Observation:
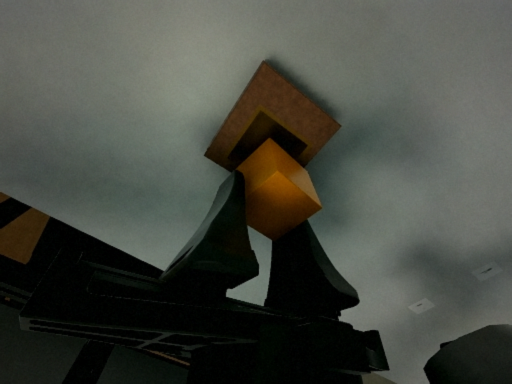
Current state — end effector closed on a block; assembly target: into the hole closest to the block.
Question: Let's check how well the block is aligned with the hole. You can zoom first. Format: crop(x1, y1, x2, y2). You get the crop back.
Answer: crop(160, 40, 350, 230)
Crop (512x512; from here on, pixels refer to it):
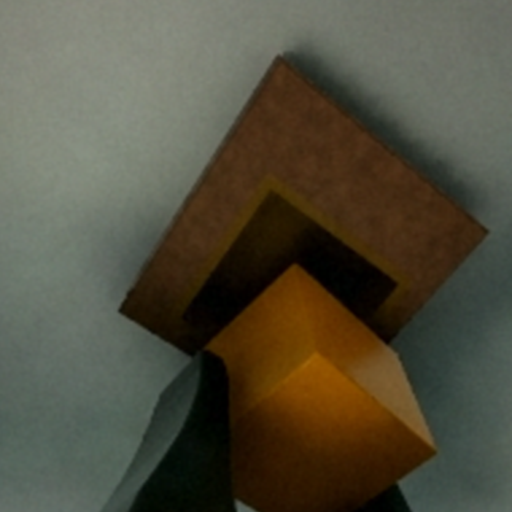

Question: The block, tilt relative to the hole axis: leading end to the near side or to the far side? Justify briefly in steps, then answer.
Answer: If it were straight, the block would be seen about 27° from end-on
It's seen about 35° from end-on
Its back end leans 35 - 27 = 8° to the far side, so its leading end points to the near side
So: near side

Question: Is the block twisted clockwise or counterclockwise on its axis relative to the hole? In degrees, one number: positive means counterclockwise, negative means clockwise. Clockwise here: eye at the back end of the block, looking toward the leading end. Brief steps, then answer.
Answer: Across its leading end, its midline runs from [240, 402] to [349, 309]
Matched to the hole, that would run from [249, 408] to [341, 303]
So it's rolled about 9° clockwise
So: -9

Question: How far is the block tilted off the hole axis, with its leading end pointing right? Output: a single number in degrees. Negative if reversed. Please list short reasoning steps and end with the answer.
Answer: Leading end at [292, 358]
30 mm back along its center line: [306, 431]
If it were straight, that would be at [298, 417]
The difference has a component of 6.4 px right
At about 4.39 px/mm, that's 6.4 / 4.39 = 1.5 mm
Its back end leans asin(1.5 / 30) = 3° that way, so its leading end points left
So: -3

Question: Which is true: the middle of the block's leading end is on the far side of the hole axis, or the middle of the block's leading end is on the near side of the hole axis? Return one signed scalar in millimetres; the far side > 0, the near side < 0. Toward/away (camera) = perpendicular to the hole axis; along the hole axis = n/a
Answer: 14.6

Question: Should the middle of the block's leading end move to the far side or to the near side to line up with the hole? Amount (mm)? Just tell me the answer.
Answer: near side, 14.6 mm
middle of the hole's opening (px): [287, 301]
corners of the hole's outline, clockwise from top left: [271, 187], [399, 284], [302, 396], [179, 318]
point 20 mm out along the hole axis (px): [291, 332]
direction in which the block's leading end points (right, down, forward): [-0.06, -0.62, 0.78]
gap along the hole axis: 4.2 mm
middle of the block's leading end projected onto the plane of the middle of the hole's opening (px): [291, 351]
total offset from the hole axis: 14.6 mm
